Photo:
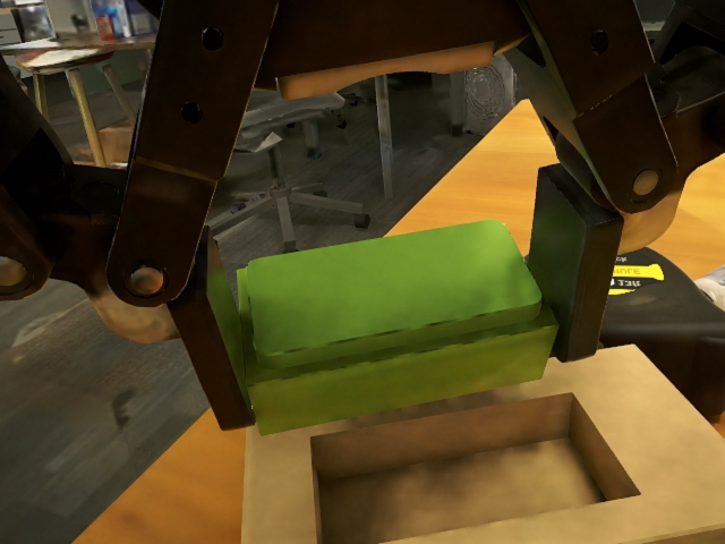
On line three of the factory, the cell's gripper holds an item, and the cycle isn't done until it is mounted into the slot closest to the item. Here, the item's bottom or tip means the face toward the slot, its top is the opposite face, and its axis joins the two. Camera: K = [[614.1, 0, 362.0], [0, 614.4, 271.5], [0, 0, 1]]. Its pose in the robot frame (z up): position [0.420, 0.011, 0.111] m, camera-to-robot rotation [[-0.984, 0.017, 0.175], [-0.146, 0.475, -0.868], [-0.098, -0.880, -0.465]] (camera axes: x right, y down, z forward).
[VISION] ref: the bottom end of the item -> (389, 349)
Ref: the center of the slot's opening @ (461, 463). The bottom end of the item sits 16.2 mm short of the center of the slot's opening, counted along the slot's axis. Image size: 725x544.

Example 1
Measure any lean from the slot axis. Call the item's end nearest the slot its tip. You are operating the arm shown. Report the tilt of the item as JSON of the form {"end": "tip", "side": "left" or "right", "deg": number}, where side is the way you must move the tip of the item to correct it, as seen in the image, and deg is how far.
{"end": "tip", "side": "right", "deg": 4.4}

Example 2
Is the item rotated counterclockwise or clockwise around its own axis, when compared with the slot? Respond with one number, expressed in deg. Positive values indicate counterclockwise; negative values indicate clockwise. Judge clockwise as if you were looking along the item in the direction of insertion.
3.0

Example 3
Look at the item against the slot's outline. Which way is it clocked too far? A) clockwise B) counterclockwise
B

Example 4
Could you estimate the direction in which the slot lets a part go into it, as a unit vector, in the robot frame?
[0.00, 0.00, -1.00]

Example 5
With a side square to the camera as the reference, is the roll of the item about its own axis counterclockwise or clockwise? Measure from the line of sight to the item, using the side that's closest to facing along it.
counterclockwise

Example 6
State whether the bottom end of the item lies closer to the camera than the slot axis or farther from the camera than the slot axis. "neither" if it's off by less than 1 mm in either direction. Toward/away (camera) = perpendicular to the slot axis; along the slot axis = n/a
farther

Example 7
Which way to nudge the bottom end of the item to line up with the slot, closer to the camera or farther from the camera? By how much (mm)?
20.7 mm closer

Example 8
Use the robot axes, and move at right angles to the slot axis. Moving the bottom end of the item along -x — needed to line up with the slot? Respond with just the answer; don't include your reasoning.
yes

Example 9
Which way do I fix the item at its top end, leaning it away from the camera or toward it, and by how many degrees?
Away from the camera, 18.8°

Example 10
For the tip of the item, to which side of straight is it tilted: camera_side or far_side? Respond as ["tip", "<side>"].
["tip", "far_side"]

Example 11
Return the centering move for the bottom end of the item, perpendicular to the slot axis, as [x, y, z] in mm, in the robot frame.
[-16.5, 19.1, 0.0]

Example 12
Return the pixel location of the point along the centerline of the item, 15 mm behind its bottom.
(389, 308)

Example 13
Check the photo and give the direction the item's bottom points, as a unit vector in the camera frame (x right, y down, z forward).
[0.03, 0.68, 0.73]

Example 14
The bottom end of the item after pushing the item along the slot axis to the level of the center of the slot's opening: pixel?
(394, 403)
